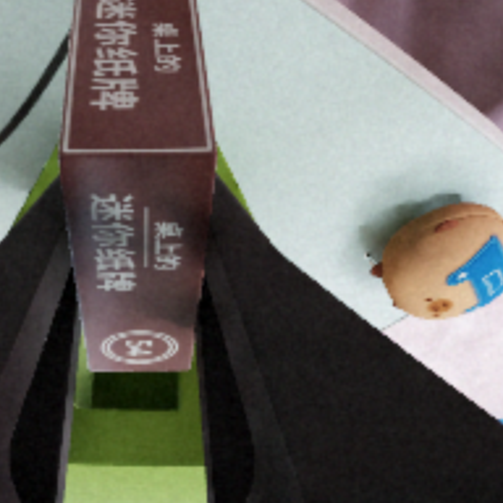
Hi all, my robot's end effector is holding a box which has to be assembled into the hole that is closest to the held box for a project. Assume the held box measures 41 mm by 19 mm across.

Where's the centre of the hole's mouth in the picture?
(130, 323)
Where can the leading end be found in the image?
(138, 282)
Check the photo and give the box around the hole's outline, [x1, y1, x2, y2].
[74, 247, 181, 410]
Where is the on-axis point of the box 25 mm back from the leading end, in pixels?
(137, 208)
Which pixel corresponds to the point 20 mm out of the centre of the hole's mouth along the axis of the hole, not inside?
(127, 278)
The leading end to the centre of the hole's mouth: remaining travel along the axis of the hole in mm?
26.1 mm
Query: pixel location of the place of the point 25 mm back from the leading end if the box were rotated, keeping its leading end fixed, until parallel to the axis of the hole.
(135, 205)
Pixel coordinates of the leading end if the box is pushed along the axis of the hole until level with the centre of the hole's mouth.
(141, 341)
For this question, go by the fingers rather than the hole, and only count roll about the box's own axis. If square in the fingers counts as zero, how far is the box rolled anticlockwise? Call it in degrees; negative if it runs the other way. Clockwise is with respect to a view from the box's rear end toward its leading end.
1
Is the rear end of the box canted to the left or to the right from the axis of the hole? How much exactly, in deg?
1 deg right
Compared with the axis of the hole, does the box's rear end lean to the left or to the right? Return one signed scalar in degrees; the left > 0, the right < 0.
-1
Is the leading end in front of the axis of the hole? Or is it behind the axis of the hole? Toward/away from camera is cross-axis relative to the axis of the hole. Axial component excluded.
in front
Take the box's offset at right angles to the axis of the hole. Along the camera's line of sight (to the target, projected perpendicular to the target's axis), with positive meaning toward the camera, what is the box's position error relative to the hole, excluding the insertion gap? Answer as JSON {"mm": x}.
{"mm": 5.1}
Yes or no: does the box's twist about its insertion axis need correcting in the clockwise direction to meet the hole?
Yes
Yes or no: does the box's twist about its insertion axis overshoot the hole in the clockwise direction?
No
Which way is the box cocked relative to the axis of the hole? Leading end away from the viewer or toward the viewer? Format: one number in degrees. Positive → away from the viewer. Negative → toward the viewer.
1
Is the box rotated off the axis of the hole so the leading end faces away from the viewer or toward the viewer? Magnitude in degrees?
1 deg away
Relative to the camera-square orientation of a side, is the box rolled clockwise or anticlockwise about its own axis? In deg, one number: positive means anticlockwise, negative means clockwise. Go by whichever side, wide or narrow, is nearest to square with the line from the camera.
0
